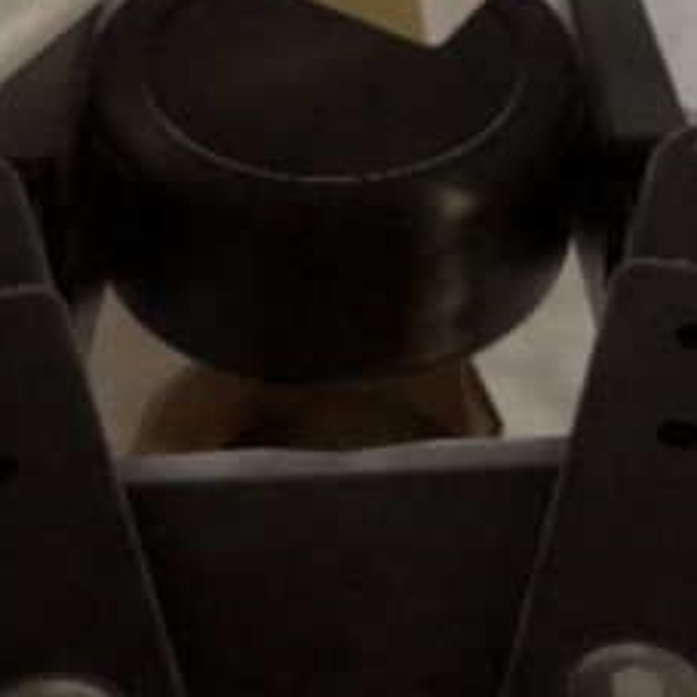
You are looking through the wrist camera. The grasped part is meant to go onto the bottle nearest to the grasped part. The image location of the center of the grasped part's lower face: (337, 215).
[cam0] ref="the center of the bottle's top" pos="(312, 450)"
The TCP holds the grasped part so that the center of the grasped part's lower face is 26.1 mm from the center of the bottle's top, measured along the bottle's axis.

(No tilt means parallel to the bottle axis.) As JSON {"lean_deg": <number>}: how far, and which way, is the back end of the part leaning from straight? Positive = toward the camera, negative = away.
{"lean_deg": -4.5}
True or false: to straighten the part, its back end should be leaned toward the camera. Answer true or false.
true
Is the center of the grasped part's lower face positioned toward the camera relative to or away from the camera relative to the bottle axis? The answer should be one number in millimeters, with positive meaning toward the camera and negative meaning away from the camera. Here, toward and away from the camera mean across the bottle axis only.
-6
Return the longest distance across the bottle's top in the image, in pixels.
383 px
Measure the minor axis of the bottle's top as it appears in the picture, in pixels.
308 px
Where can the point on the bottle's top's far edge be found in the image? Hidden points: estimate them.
(282, 309)
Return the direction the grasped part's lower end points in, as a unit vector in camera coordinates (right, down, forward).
[-0.04, 0.81, 0.58]
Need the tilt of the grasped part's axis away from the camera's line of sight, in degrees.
49.1°
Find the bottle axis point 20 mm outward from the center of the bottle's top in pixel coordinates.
(279, 324)
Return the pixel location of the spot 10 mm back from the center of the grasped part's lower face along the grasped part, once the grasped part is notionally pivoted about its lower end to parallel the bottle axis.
(321, 140)
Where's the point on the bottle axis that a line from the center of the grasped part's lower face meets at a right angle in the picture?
(268, 282)
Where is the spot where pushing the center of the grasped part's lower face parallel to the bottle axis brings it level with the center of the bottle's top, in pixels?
(372, 385)
